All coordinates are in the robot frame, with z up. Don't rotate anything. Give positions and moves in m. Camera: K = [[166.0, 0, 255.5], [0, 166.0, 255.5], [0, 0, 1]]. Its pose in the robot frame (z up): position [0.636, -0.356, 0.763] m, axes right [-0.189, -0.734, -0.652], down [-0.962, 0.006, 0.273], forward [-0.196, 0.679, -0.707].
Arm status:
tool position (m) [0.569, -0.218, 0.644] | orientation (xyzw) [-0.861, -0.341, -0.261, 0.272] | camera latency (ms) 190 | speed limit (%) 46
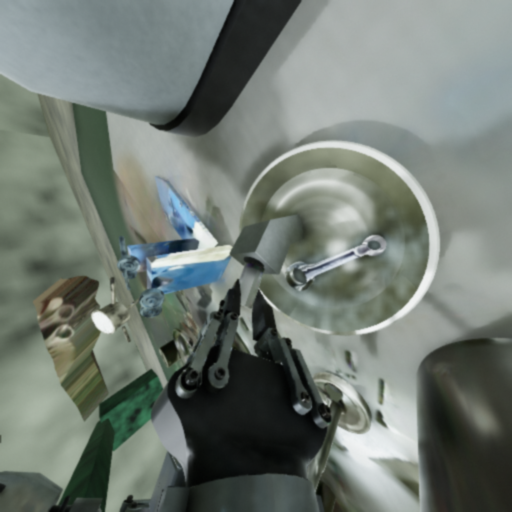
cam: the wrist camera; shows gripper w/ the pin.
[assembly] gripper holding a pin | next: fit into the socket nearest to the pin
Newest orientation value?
[-0.861, -0.341, -0.261, 0.272]
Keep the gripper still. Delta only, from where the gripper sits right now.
[0.000, 0.000, 0.000]
